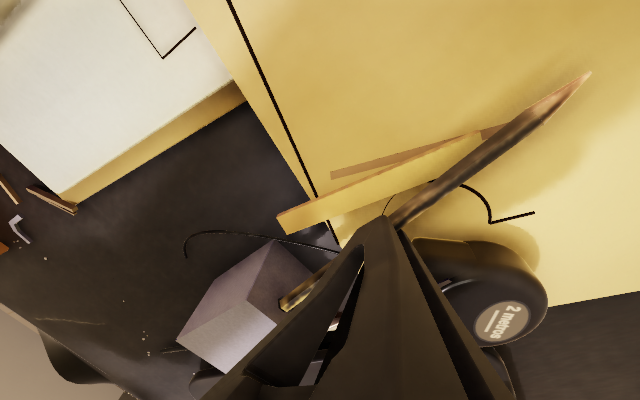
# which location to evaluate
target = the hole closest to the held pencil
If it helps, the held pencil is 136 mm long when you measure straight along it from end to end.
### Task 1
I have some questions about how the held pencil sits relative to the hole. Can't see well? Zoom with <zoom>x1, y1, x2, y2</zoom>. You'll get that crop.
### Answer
<zoom>250, 260, 350, 360</zoom>
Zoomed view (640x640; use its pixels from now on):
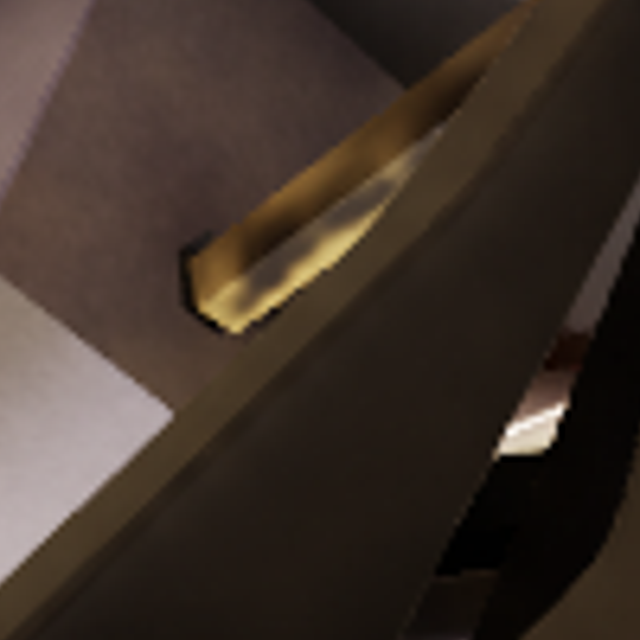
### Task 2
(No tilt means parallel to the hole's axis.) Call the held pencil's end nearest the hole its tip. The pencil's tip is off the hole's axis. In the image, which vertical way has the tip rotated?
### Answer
Down
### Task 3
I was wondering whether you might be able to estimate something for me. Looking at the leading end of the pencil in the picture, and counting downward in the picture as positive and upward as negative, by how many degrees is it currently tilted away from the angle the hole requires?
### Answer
+7°
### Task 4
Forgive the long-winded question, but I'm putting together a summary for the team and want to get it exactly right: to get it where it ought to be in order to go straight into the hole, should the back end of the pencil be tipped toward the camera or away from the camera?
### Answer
Away
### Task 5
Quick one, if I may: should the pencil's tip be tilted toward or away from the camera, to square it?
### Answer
Toward
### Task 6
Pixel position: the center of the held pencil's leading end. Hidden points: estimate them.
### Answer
x=225, y=286
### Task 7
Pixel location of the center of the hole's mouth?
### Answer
x=214, y=282
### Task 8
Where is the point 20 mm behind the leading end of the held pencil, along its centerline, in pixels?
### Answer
x=392, y=160
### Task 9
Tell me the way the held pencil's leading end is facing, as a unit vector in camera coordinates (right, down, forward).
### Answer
[-0.65, 0.62, 0.44]
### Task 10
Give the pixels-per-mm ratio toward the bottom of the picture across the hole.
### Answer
13.6
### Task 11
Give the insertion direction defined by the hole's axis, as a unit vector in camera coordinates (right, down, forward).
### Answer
[-0.74, 0.52, 0.43]
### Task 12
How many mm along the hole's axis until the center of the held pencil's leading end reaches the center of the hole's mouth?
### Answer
2 mm
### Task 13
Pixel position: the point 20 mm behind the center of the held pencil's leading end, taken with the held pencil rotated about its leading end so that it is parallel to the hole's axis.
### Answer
x=417, y=188
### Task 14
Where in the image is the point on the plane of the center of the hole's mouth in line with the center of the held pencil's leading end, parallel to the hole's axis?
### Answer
x=211, y=293
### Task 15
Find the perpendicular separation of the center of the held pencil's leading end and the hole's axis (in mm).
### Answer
1 mm
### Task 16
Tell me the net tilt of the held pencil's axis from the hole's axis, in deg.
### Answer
8 degrees
